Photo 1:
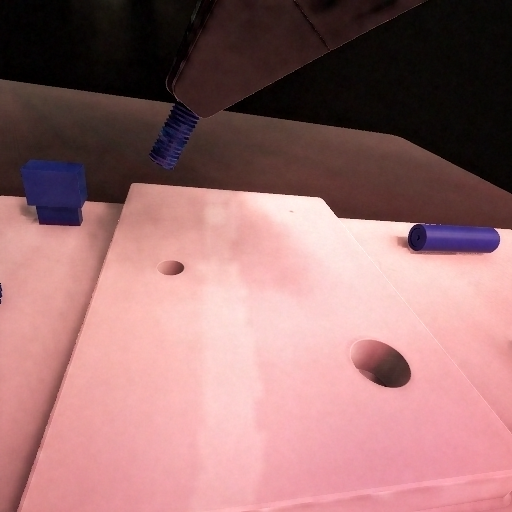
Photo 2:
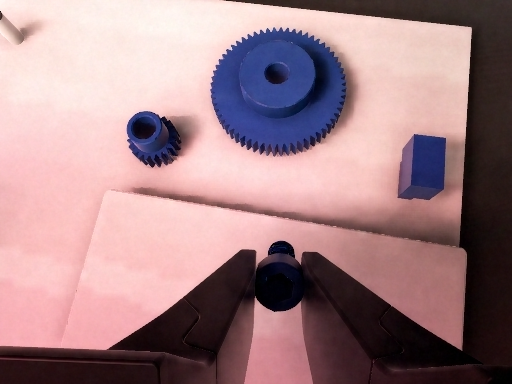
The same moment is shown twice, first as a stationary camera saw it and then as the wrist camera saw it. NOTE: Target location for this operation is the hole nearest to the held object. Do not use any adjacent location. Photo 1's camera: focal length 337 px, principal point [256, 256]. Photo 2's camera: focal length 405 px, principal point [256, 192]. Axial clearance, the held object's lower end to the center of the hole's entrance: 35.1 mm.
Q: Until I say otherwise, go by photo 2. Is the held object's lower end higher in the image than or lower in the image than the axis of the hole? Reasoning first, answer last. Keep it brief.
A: Leading end at [281, 252], hole at [267, 270]
Gap along the axis ≈ 35.1 mm
Pushed straight in, it lands at [282, 263]
Its miss has a component of 6.9 px toward the top of the picture
Scale that way ≈ 2.56 px/mm
Offset = 6.9 / 2.56 = 2.7 mm
Final answer: Higher

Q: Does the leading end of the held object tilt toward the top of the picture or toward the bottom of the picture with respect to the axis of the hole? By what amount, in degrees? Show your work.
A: Leading end at [281, 252]
20 mm back along its center line: [280, 274]
If it were straight, that would be at [280, 243]
The difference has a component of 30.4 px toward the bottom of the picture
At about 3.81 px/mm, that's 30.4 / 3.81 = 8.0 mm
Its tail end leans asin(8.0 / 20) = 24° that way, so its leading end points toward the top of the picture
Final answer: Up, 24°

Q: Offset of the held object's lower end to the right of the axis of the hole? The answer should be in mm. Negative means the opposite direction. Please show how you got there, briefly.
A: Leading end at [281, 252], hole at [267, 270]
Gap along the axis ≈ 35.1 mm
Pushed straight in, it lands at [282, 263]
Its miss has a component of 14.9 px right
Scale that way ≈ 2.53 px/mm
Offset = 14.9 / 2.53 = 5.9 mm
Final answer: 5.9

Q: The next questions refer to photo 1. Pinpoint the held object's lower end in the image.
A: [161, 162]

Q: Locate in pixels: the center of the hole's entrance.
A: [170, 267]

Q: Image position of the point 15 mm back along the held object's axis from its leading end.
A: [182, 116]

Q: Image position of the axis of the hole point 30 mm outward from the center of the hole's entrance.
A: [172, 186]

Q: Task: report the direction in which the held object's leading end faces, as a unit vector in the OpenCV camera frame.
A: [-0.52, 0.78, 0.35]

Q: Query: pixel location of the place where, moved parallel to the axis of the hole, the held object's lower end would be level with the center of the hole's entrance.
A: [160, 258]

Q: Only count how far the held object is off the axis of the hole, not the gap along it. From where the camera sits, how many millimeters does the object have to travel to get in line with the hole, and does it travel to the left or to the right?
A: 3.5 mm, to the right

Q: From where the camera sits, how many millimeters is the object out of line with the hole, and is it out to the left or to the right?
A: 3.5 mm, to the left

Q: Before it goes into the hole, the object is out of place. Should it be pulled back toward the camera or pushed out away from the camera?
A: Pulled back

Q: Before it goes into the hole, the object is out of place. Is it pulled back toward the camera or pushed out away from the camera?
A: Pushed out
